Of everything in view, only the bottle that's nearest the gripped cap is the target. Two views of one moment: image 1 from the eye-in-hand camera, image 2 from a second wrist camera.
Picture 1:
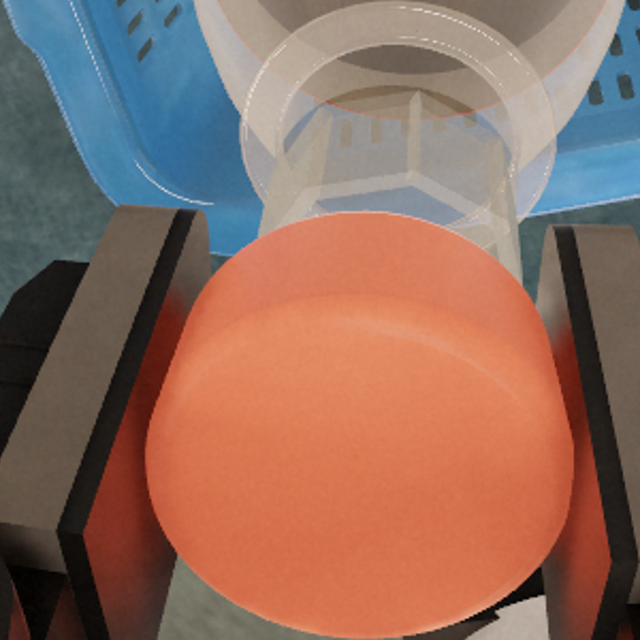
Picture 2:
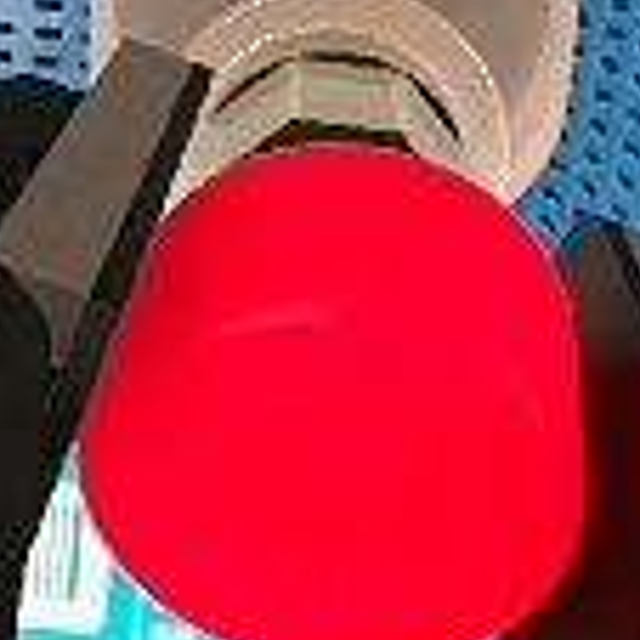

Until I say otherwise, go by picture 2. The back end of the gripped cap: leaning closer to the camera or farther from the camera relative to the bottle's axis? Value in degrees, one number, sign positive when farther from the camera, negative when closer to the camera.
13
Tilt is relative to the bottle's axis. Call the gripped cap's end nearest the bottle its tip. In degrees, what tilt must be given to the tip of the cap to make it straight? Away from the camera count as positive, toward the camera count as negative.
+13°
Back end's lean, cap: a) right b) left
b
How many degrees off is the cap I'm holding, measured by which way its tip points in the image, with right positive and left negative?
6°
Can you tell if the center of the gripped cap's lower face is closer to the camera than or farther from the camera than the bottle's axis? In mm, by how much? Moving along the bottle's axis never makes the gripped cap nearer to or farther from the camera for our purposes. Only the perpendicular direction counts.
0.6 mm farther
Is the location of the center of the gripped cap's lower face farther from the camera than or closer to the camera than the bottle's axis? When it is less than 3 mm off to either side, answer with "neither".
neither
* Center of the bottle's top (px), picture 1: [390, 281]
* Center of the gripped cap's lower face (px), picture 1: [365, 371]
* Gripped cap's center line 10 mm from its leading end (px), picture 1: [361, 443]
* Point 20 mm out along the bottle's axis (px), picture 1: [379, 455]
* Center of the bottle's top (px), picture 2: [329, 248]
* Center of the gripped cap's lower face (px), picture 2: [350, 321]
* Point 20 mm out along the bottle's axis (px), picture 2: [328, 375]
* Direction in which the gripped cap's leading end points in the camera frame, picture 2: [0.12, -0.46, 0.88]
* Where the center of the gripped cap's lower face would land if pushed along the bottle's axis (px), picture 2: [348, 255]
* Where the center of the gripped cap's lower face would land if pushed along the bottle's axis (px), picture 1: [372, 280]
